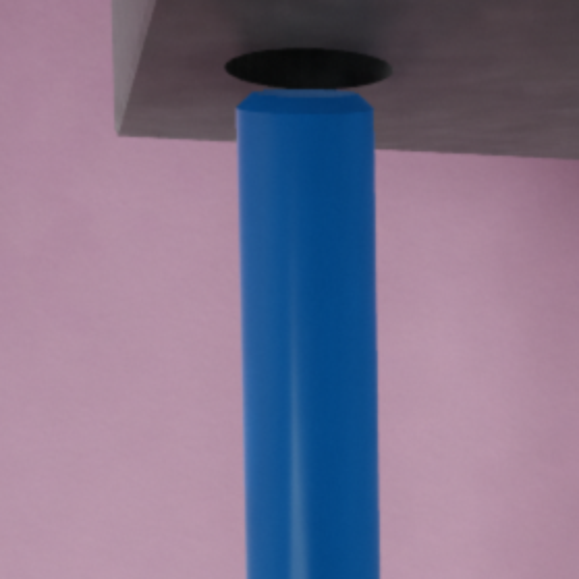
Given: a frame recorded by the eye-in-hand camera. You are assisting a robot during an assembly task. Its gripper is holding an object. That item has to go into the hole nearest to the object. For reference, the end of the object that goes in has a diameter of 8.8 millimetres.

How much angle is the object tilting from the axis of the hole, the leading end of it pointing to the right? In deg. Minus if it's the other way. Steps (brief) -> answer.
Leading end at (305, 92)
20 mm back along its center line: (310, 430)
If it were straight, that would be at (308, 448)
The difference has a component of 2.4 px to the right
At about 16.6 px/mm, that's 2.4 / 16.6 = 0.1 mm
Its rear end leans asin(0.1 / 20) = 0° that way
So: 0
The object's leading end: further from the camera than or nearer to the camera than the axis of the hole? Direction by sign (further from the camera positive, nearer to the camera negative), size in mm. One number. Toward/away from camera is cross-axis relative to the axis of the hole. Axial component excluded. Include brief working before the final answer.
Leading end at (305, 92), hole at (309, 70)
Gap along the axis ≈ 1.6 mm
Pushed straight in, it lands at (304, 63)
Its miss has a component of 7.0 px nearer to the camera
Scale that way ≈ 4.37 px/mm
Offset = 7.0 / 4.37 = 1.6 mm
So: -1.6
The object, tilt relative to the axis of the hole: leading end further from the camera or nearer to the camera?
Nearer
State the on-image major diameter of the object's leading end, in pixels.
139
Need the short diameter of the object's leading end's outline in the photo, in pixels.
11
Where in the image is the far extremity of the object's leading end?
(305, 87)
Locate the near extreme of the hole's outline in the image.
(309, 48)
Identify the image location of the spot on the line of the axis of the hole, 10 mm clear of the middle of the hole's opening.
(311, 247)
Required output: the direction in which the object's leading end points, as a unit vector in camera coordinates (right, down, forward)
[0.01, -0.92, -0.40]
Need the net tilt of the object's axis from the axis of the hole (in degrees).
17
